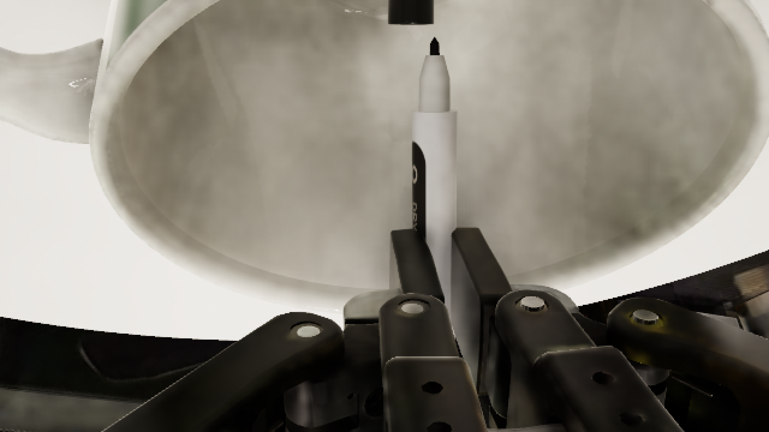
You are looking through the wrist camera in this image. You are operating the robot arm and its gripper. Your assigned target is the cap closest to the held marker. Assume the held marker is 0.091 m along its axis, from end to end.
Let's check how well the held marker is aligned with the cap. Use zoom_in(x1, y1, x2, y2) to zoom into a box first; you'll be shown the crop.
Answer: zoom_in(350, 0, 510, 160)
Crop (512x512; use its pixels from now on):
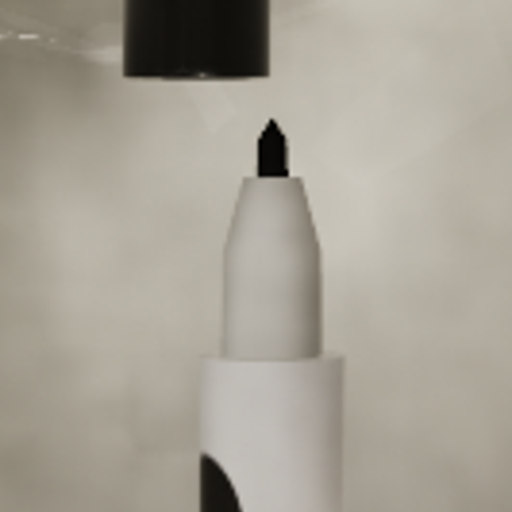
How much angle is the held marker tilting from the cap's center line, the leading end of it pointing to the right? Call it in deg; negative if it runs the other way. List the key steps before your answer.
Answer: Leading end at (272, 116)
20 mm back along its center line: (271, 413)
If it were straight, that would be at (268, 413)
The difference has a component of 2.9 px to the right
At about 14.46 px/mm, that's 2.9 / 14.46 = 0.2 mm
Its rear end leans asin(0.2 / 20) = 1° that way, so its leading end points to the left
=> -1
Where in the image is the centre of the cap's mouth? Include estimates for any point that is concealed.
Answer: (196, 79)
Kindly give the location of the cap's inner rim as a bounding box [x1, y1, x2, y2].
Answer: [142, 78, 250, 79]
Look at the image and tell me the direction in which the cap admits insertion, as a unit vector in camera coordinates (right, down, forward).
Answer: [0.00, -0.97, -0.24]
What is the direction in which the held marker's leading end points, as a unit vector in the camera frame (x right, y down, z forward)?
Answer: [-0.01, -0.98, -0.22]
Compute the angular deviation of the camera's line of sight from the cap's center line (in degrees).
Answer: 89°
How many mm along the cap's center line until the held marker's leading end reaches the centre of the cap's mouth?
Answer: 2.5 mm
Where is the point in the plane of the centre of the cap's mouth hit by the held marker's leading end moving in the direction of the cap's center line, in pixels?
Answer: (272, 78)
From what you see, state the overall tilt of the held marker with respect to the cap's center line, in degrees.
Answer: 1°
